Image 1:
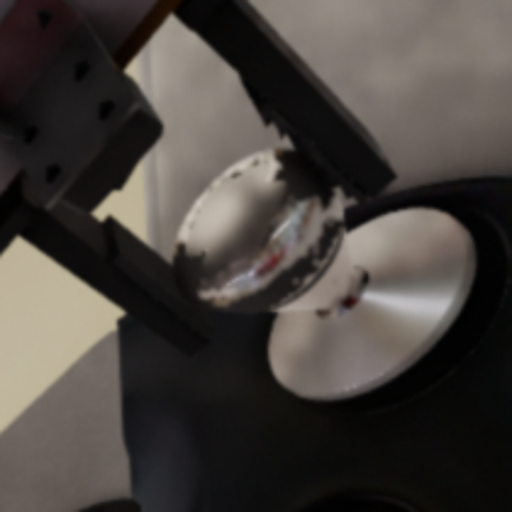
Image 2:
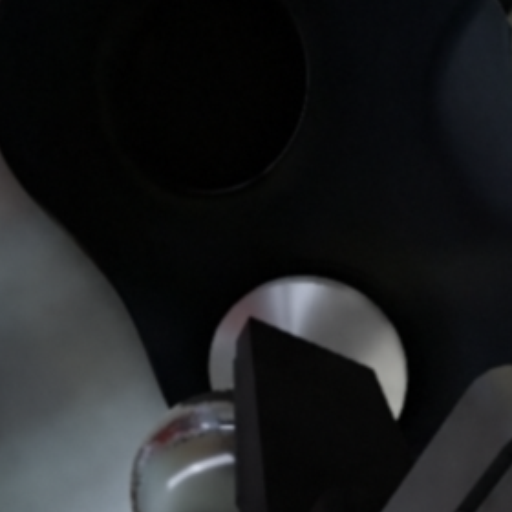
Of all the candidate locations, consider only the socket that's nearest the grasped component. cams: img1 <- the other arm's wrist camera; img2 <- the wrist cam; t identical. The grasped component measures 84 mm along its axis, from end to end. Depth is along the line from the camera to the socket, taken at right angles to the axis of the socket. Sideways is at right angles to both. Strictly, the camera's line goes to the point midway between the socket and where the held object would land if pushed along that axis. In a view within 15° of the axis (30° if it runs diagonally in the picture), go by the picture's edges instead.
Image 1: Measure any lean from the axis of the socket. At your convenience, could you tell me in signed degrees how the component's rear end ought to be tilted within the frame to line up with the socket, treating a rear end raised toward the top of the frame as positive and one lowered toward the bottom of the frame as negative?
-9.1°
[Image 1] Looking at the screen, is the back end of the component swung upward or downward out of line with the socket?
upward
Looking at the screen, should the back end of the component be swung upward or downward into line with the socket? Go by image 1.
downward
